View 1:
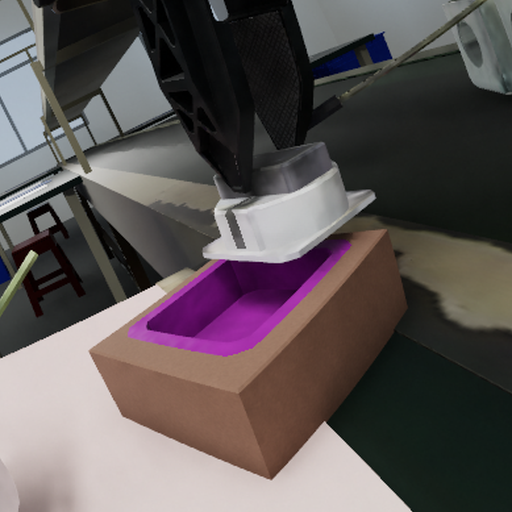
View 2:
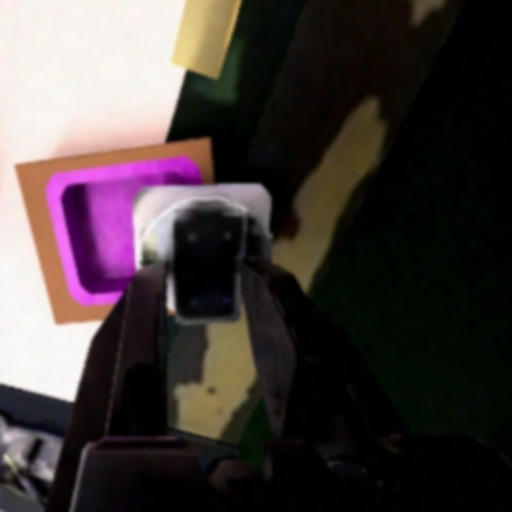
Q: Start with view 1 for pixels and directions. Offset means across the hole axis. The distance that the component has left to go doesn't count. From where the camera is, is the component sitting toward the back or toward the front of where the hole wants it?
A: back

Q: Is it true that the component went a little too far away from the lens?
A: Yes

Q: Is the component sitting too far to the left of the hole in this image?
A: No

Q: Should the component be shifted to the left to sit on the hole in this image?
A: Yes

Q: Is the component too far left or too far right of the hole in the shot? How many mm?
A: Right, 23.7 mm

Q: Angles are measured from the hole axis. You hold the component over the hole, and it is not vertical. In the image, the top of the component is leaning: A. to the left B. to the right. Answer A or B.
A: B

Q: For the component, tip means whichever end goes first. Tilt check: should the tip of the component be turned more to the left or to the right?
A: right
